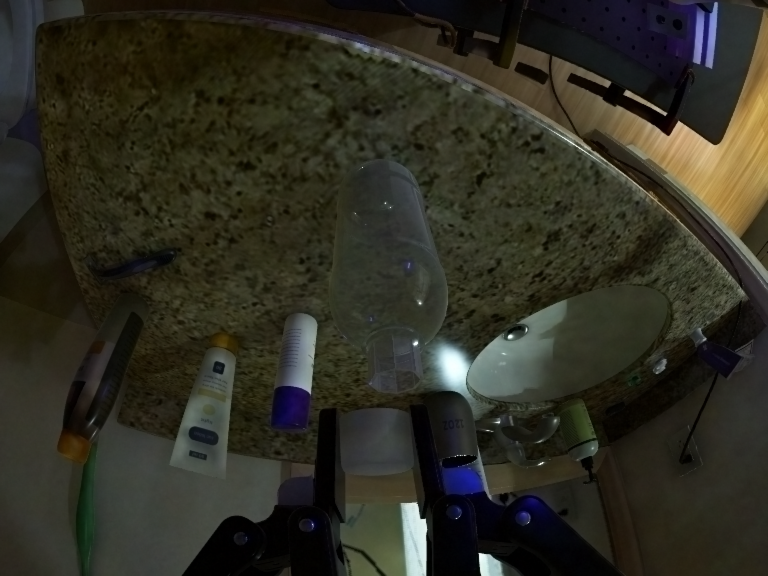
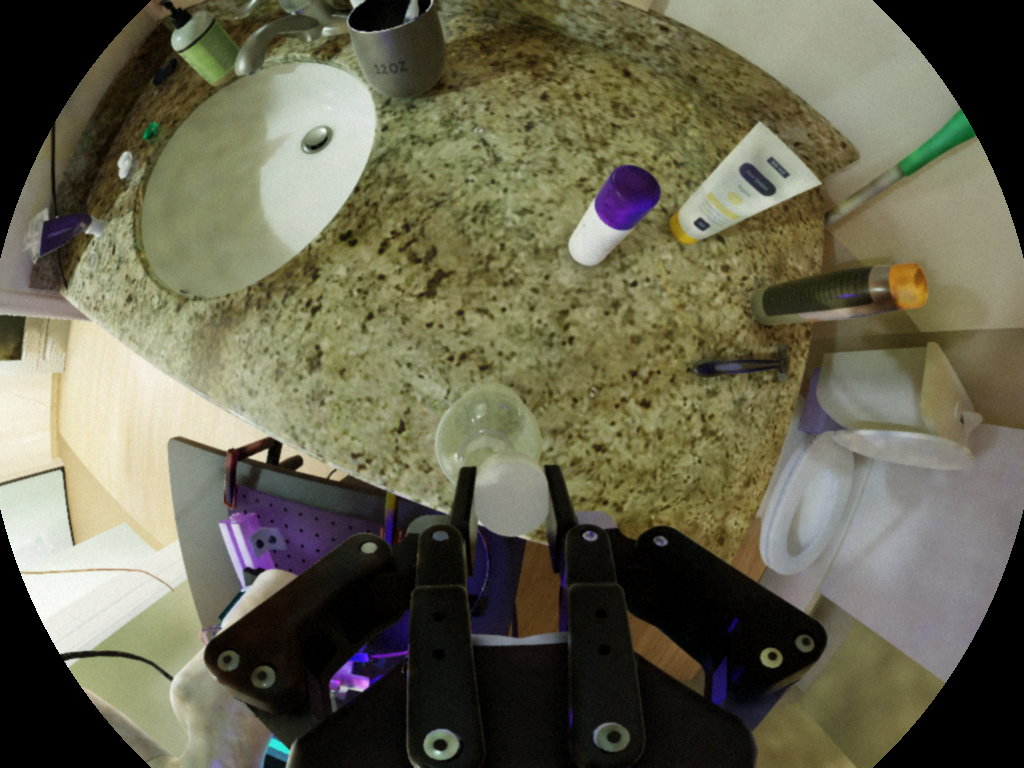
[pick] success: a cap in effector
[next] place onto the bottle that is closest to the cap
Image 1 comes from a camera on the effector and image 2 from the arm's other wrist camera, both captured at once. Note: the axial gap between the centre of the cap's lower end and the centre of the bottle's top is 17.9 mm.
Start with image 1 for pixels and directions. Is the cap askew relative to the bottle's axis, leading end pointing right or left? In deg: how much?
0°

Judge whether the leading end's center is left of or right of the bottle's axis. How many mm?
9 mm left

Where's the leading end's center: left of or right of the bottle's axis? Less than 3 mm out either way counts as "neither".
left

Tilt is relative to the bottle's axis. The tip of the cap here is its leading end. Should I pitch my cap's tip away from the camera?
Yes.

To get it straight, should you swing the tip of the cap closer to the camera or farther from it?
farther

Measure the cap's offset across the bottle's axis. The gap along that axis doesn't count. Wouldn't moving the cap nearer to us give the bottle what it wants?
No

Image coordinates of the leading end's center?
[375, 421]

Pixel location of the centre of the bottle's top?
[396, 381]

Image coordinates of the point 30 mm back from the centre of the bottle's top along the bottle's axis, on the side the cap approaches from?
[403, 451]

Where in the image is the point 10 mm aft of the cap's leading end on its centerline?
[376, 445]

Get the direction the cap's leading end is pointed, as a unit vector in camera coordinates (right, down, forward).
[-0.06, -0.73, 0.68]

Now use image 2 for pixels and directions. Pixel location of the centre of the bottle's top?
[486, 467]

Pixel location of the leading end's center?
[510, 485]

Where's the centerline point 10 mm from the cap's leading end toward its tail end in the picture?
[511, 494]

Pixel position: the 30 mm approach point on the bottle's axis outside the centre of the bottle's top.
[484, 490]

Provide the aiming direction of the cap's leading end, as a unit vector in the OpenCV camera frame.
[-0.05, -0.02, 1.00]

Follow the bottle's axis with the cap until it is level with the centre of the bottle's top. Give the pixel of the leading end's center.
[508, 472]

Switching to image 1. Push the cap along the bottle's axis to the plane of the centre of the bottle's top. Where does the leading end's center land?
[373, 380]
